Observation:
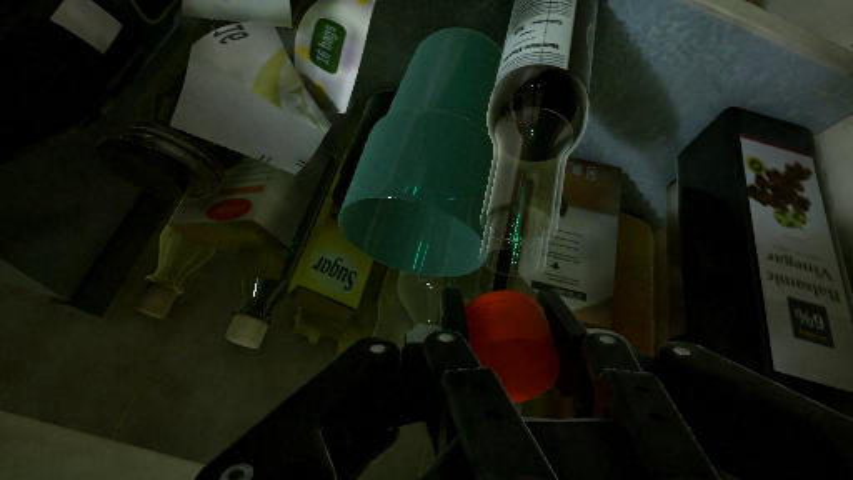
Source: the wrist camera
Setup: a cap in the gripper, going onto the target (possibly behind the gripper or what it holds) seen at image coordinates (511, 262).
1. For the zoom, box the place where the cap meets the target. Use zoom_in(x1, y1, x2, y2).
zoom_in(400, 170, 630, 400)
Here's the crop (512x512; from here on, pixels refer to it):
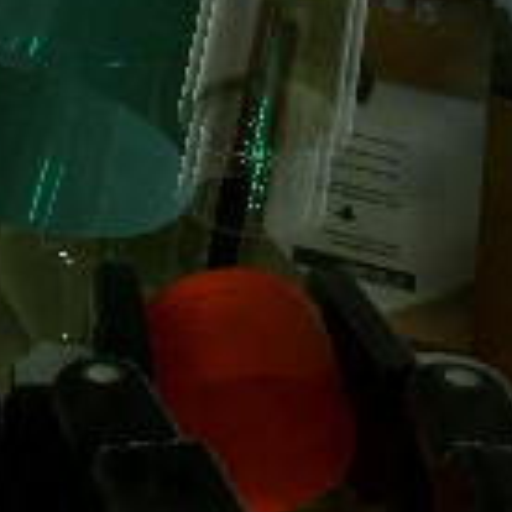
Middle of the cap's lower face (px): (225, 342)
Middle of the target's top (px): (248, 206)
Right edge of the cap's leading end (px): (322, 344)
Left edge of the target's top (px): (175, 193)
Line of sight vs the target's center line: 63°
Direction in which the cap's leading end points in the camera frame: [-0.01, -0.54, 0.84]
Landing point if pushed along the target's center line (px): (249, 198)
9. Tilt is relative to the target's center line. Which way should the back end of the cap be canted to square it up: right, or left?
It should be canted left.
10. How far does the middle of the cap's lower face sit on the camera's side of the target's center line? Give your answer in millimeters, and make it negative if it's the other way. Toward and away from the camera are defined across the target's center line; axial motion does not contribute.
+2.9
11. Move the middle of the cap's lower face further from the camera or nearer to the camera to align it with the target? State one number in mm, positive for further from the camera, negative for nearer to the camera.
+2.9
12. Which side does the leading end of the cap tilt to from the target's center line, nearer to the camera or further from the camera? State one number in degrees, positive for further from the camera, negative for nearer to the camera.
+28
